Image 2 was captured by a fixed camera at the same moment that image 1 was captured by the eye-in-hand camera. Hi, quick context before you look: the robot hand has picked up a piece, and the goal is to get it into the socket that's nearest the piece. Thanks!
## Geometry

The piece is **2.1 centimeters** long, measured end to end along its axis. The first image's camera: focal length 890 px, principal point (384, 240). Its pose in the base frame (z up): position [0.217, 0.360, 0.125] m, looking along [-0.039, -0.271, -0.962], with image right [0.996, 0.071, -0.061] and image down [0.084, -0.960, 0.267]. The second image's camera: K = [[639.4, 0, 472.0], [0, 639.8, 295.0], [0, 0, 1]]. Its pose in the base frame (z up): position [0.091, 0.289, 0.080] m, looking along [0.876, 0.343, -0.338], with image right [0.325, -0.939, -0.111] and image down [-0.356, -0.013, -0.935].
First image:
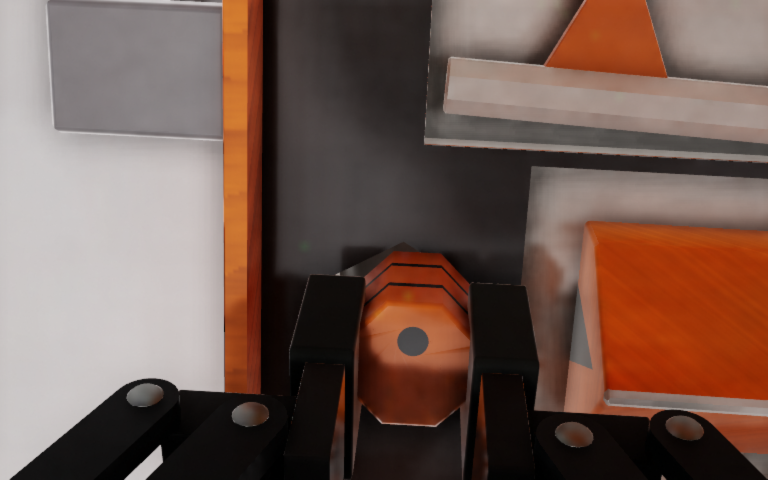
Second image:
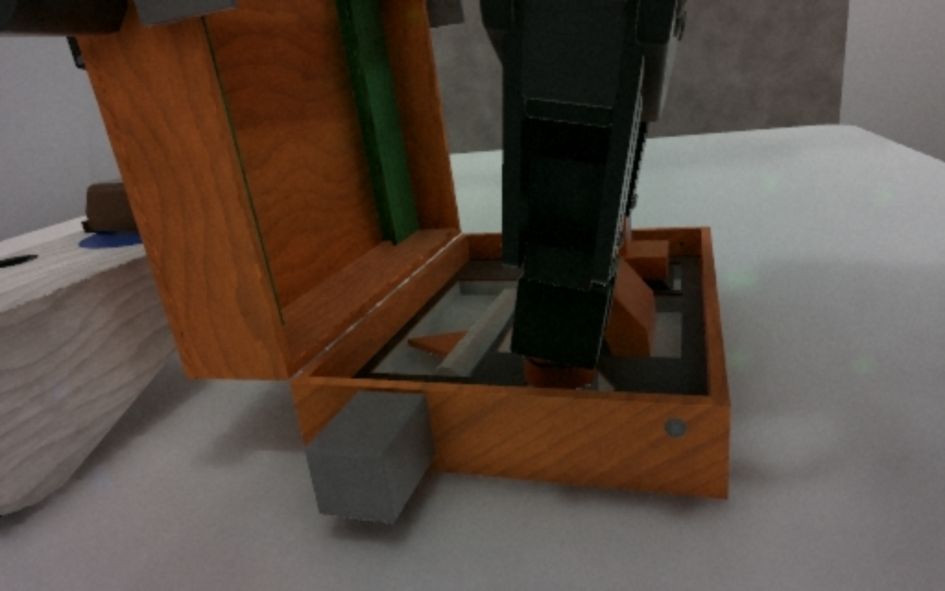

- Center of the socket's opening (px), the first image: (400, 315)
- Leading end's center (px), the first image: (414, 304)
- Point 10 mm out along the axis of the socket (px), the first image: (396, 342)
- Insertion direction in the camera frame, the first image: [0.06, -0.27, 0.96]
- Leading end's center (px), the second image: (561, 377)
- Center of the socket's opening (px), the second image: (568, 385)
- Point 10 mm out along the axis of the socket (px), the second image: (566, 344)
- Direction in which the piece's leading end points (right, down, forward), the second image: [0.12, 0.94, 0.33]
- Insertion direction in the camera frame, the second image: [0.11, 0.93, 0.34]
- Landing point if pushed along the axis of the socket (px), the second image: (561, 381)
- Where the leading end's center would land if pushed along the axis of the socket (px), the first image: (414, 302)
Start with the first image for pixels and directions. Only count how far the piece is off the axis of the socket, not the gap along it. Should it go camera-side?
No.
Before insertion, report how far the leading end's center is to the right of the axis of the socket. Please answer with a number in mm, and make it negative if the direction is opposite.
1.8
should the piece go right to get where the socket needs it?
no
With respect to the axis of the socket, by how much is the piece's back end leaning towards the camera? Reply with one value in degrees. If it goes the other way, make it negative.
0
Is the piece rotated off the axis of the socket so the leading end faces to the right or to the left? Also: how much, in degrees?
1° left
